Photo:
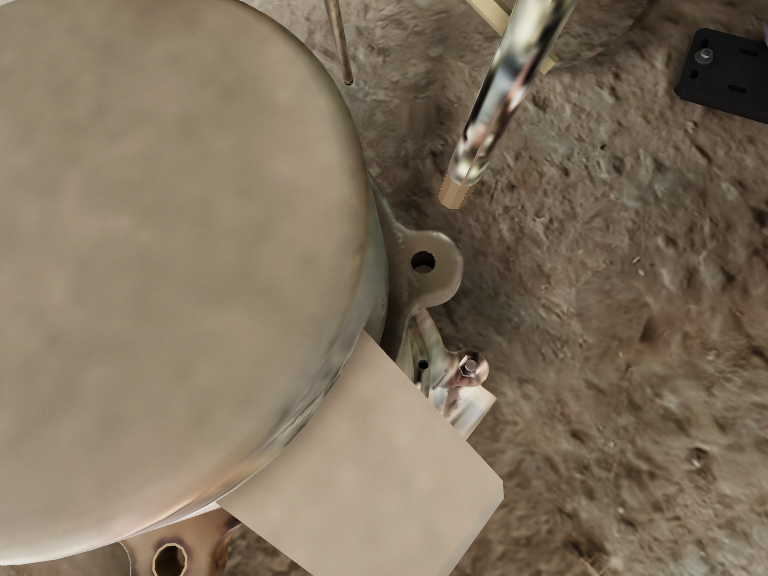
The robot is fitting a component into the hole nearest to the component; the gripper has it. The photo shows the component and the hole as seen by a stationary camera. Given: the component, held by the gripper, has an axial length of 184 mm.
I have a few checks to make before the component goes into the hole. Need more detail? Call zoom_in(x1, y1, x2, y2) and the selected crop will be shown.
zoom_in(330, 100, 580, 350)
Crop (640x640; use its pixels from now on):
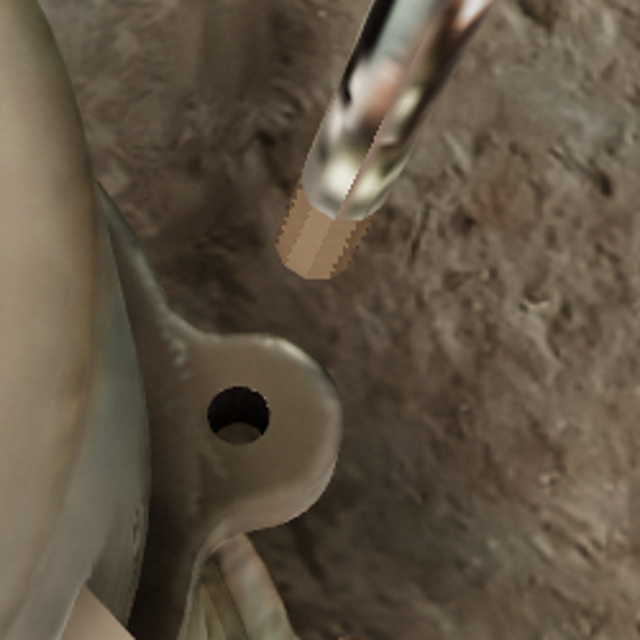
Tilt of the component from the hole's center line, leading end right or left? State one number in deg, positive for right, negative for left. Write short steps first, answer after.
Leading end at (312, 248)
20 mm back along its center line: (409, 45)
If it were straight, that would be at (337, 56)
The difference has a component of 71.7 px right
At about 20.01 px/mm, that's 71.7 / 20.01 = 3.6 mm
Its top leans asin(3.6 / 20) = 10° that way, so its leading end points left
Final answer: -10
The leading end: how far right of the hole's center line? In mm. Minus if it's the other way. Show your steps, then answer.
Leading end at (312, 248), hole at (238, 415)
Gap along the axis ≈ 34.9 mm
Pushed straight in, it lands at (288, 428)
Its miss has a component of 50.5 px right
Scale that way ≈ 10.62 px/mm
Offset = 50.5 / 10.62 = 4.8 mm
Final answer: 4.8
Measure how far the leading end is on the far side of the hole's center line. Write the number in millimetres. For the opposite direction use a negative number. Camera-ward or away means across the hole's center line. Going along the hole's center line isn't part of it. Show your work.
Leading end at (312, 248), hole at (238, 415)
Gap along the axis ≈ 34.9 mm
Pushed straight in, it lands at (288, 428)
Its miss has a component of 9.5 px toward the camera
Scale that way ≈ 9.92 px/mm
Offset = 9.5 / 9.92 = 1.0 mm
Final answer: -1.0
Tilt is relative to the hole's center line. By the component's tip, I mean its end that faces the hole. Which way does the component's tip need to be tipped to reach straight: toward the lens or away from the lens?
Away from the lens, by 3°.
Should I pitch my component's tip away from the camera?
Yes.
